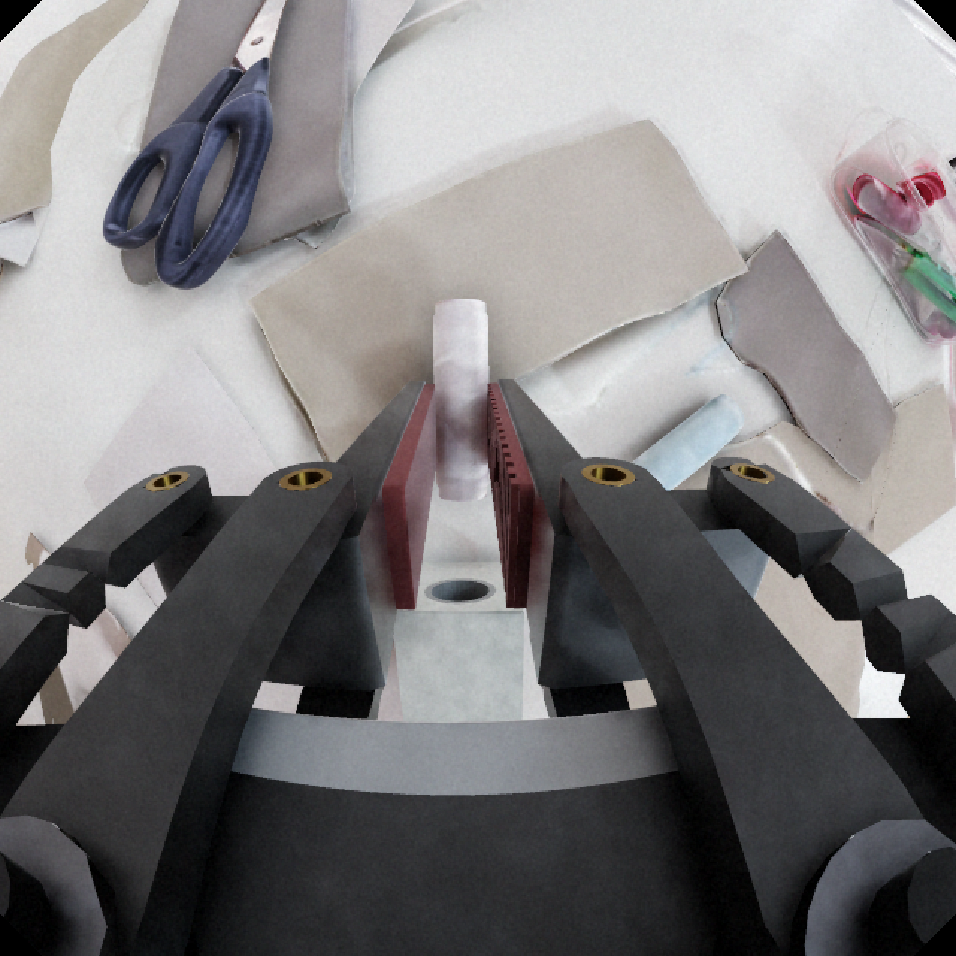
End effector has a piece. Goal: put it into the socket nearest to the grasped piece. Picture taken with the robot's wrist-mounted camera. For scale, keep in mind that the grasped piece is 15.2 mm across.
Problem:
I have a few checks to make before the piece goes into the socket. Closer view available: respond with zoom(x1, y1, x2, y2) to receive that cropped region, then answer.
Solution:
zoom(290, 280, 700, 690)
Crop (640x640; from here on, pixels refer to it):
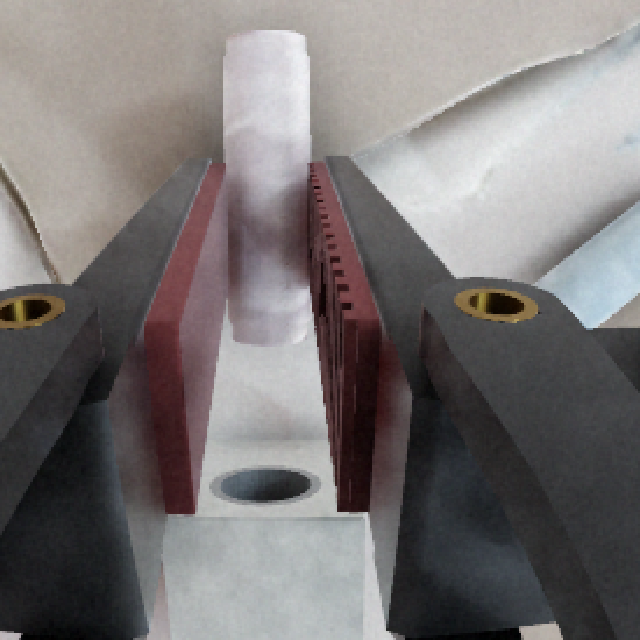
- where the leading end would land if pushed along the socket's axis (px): (273, 474)
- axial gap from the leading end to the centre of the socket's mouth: 27 mm
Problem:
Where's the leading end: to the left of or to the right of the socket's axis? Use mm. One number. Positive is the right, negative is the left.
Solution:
2
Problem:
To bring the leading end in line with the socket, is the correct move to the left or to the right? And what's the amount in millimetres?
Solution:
left, 2 mm
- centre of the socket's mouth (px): (265, 484)
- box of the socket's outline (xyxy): [219, 469, 311, 501]
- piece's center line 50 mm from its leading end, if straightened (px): (263, 67)
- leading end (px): (269, 337)
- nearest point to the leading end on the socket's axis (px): (260, 342)
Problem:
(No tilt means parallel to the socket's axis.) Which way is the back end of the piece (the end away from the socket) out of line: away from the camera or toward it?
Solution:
Toward it
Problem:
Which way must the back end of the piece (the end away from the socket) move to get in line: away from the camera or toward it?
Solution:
Away from the camera
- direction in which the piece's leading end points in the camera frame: [0.01, 0.98, 0.19]
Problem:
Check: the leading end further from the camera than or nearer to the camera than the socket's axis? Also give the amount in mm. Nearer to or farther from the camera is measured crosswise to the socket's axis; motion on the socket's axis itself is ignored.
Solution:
further, 5 mm
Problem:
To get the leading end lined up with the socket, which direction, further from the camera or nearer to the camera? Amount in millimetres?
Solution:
nearer, 5 mm
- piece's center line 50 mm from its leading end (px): (266, 62)
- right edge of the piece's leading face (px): (307, 336)
